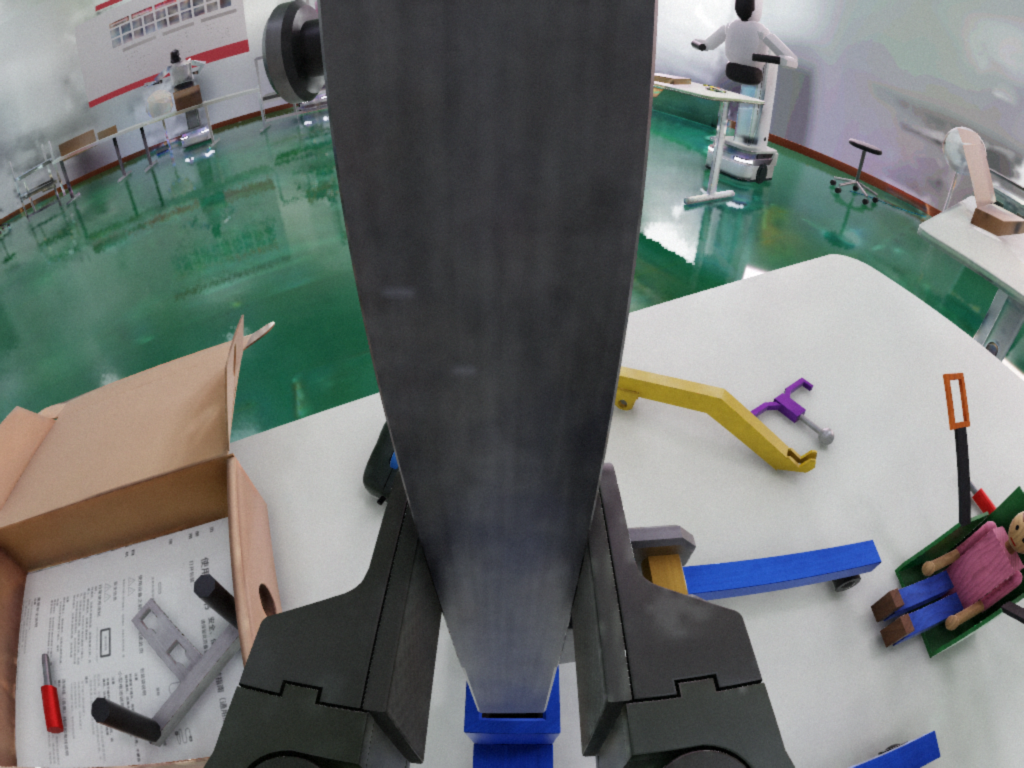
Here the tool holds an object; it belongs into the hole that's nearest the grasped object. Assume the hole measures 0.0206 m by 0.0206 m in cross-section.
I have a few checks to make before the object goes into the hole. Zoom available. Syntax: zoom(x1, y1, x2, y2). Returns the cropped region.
zoom(430, 590, 600, 760)
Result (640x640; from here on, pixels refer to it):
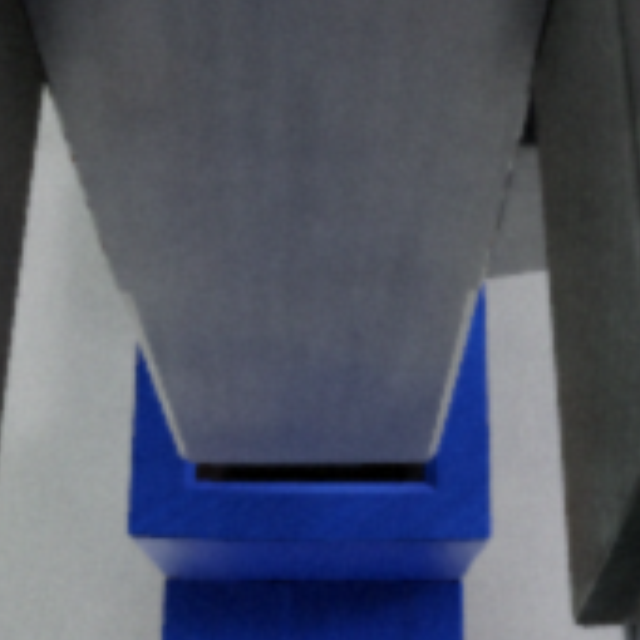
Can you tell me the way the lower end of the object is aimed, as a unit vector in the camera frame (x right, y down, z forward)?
[0.01, 0.77, 0.64]
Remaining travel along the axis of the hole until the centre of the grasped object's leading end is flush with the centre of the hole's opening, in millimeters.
Hard to tell from nearly end-on: roughly 7 to 25 mm. A side view would help.
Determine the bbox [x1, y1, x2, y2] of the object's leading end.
[180, 238, 436, 464]
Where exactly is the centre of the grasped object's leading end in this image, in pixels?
(307, 351)
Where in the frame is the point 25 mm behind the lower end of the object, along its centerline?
(304, 262)
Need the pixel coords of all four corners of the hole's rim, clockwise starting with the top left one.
(198, 269), (427, 271), (430, 486), (189, 483)
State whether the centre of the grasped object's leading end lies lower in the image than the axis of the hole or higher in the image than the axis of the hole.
lower
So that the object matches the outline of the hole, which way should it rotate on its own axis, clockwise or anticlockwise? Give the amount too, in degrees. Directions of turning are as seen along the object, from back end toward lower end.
1.0° clockwise
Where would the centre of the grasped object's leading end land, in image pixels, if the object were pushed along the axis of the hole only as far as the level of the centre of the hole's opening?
(310, 397)
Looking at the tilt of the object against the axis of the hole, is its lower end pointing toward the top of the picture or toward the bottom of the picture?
down
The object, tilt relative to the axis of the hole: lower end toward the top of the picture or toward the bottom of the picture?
down
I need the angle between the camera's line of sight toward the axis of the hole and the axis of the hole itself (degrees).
11.8
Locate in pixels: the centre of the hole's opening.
(311, 377)
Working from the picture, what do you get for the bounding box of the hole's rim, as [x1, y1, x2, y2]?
[189, 269, 430, 486]
